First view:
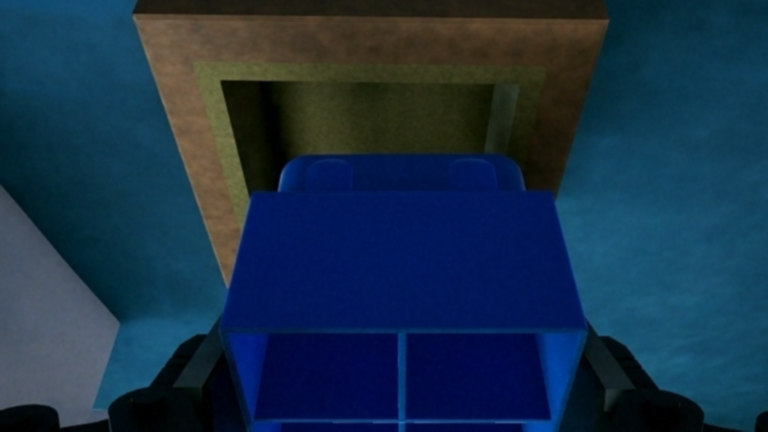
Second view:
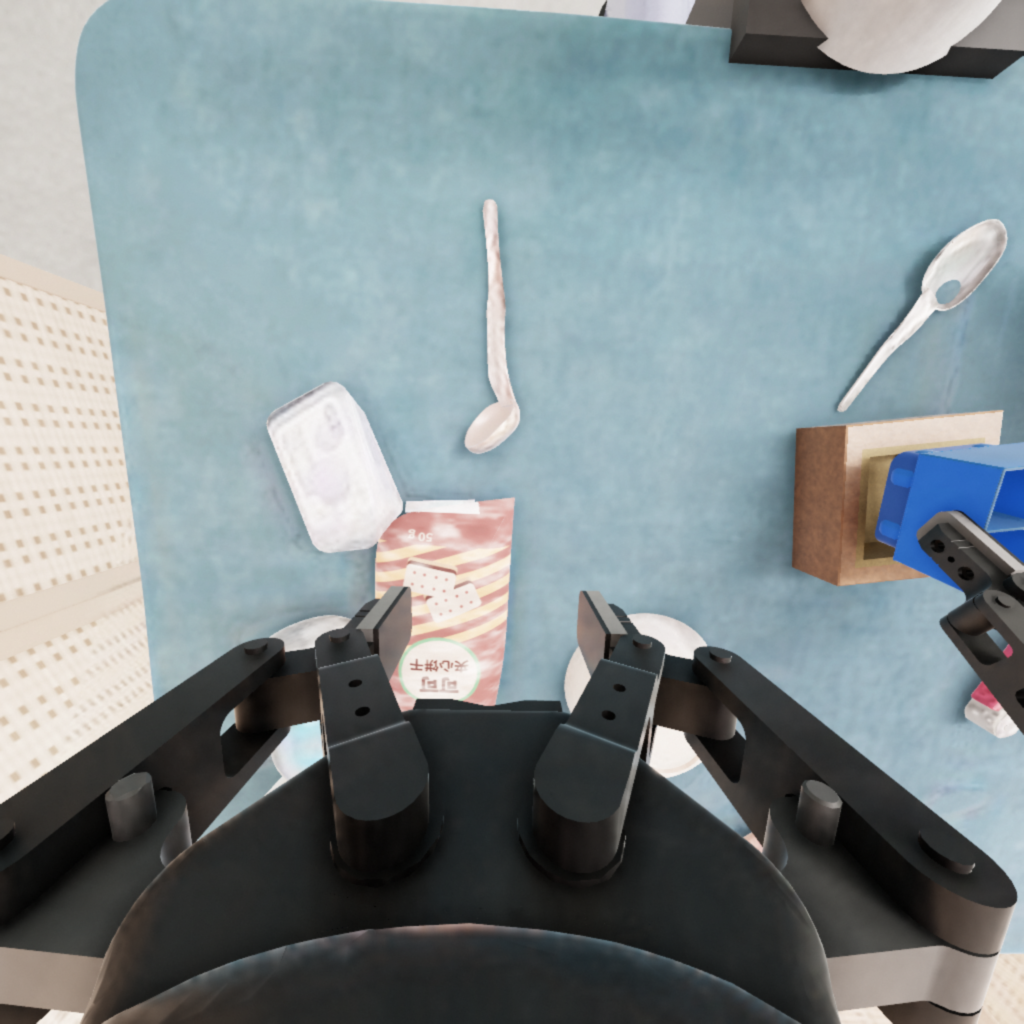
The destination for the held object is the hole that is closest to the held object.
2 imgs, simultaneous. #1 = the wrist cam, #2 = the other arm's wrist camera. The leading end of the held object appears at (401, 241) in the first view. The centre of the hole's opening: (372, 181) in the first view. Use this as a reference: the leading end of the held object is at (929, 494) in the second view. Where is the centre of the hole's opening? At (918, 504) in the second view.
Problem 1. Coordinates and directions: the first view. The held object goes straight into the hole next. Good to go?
Not yet. Tilt the held object's tail end 9 degrees away from the camera, pivoting on its leading end. Shift the held object 8 mm left and 9 mm towards the camera. Then slide it straight in.
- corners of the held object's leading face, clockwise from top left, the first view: (277, 153), (525, 152), (500, 313), (301, 313)
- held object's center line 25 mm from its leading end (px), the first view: (401, 316)
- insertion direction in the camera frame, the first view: [0.03, -0.78, 0.62]
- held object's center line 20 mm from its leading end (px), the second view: (967, 504)
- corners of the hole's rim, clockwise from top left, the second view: (869, 456), (976, 446), (964, 549), (863, 560)
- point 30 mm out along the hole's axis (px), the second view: (975, 512)
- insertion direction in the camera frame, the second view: [-0.02, -0.17, 0.99]
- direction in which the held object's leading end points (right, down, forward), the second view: [-0.02, -0.33, 0.94]
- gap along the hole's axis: 13 mm
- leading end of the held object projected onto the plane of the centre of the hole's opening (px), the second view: (907, 492)
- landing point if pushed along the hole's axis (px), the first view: (401, 203)
